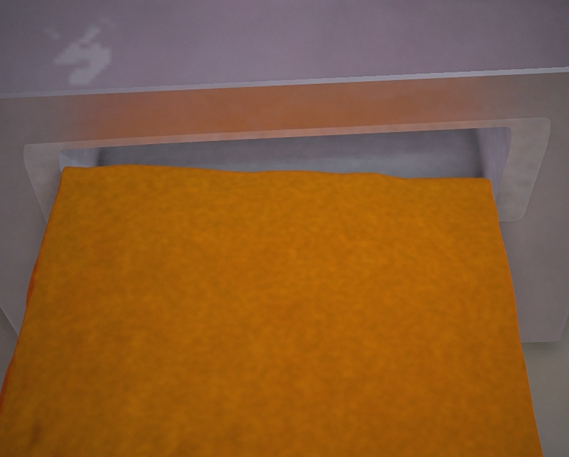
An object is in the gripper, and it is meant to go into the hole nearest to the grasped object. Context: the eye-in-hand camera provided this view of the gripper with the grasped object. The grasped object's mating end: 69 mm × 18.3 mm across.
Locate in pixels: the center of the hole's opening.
x=280, y=182
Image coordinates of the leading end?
x=270, y=204
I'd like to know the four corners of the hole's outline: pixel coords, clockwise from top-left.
x=47, y=146, x=512, y=126, x=496, y=215, x=83, y=230
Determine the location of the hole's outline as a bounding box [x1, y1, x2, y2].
[47, 126, 512, 230]
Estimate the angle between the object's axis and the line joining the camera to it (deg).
48.5
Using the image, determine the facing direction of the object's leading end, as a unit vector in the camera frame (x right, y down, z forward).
[0.02, -0.77, 0.64]
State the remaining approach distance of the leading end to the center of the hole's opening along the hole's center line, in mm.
1.0 mm
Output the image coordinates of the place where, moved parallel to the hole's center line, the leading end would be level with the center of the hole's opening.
x=271, y=200
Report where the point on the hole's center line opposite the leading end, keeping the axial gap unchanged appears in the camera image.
x=280, y=187
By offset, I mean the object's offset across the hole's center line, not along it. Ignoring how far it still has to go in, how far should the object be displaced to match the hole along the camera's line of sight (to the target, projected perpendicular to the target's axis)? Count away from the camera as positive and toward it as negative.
-4.3 mm
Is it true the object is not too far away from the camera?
No
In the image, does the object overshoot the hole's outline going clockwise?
Yes.
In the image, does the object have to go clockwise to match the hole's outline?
No.
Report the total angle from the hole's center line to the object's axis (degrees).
0.2
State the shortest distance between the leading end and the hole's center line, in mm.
4.5
